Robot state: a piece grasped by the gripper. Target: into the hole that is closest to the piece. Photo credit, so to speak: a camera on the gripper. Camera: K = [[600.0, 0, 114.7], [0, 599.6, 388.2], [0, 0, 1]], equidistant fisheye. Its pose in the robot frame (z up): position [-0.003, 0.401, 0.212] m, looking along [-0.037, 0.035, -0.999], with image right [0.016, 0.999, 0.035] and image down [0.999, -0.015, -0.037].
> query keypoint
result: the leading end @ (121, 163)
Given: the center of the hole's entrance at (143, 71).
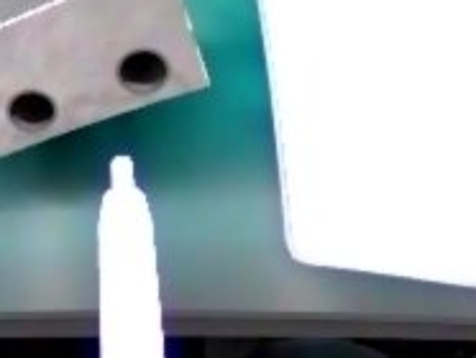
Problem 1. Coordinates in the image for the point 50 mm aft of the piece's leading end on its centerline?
(130, 327)
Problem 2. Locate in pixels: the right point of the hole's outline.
(166, 69)
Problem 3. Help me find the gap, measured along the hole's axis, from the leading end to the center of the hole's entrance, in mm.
37.3 mm
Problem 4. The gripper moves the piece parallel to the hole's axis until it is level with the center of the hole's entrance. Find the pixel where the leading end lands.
(116, 89)
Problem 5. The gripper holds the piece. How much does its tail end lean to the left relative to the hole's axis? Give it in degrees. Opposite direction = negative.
0
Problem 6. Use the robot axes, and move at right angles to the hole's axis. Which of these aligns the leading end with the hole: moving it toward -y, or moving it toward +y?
+y
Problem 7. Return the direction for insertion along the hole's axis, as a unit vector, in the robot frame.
[-0.88, 0.00, -0.48]
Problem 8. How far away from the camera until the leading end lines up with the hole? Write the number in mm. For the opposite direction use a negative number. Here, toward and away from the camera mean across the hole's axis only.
-5.3
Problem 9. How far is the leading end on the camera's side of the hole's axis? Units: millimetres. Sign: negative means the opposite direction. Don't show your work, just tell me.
-5.3
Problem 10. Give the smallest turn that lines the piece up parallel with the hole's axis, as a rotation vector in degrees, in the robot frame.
[0, -2, 0]
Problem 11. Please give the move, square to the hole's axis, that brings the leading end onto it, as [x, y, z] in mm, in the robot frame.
[-3.0, 7.4, 5.5]
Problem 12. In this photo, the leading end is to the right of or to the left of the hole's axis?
Left
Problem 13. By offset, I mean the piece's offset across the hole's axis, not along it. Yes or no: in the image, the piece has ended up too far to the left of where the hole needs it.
Yes
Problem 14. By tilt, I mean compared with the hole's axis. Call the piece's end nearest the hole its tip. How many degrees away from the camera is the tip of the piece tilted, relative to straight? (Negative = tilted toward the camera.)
-2°
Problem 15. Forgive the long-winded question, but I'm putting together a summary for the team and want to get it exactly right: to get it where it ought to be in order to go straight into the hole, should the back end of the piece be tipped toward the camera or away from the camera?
Toward
